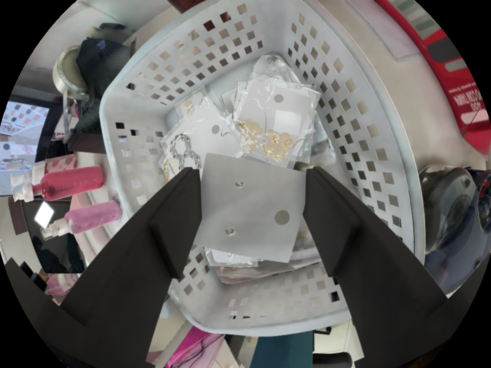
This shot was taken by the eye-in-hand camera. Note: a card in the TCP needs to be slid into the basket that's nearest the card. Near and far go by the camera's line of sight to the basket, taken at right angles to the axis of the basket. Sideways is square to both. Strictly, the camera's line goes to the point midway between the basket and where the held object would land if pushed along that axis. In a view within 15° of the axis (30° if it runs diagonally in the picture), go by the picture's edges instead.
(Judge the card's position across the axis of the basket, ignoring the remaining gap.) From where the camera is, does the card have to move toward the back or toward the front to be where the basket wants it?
back
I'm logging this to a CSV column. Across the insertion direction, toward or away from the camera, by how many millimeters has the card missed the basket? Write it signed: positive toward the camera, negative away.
4.9
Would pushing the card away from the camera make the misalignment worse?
No
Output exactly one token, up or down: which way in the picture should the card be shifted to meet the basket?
up
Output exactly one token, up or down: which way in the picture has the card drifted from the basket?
down
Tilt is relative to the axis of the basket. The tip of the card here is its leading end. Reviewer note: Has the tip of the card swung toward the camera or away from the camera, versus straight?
The tip has swung 14° away from the camera.
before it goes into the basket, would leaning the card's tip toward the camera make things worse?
no
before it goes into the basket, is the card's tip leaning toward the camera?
no
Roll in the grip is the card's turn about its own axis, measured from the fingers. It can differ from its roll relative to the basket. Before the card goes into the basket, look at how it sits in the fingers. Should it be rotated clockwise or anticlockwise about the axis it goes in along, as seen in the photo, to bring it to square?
It should be rotated anticlockwise.
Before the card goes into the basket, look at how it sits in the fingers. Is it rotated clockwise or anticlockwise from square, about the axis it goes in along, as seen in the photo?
It's rotated clockwise from square.
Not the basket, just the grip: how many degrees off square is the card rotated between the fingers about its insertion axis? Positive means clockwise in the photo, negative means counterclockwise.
12°
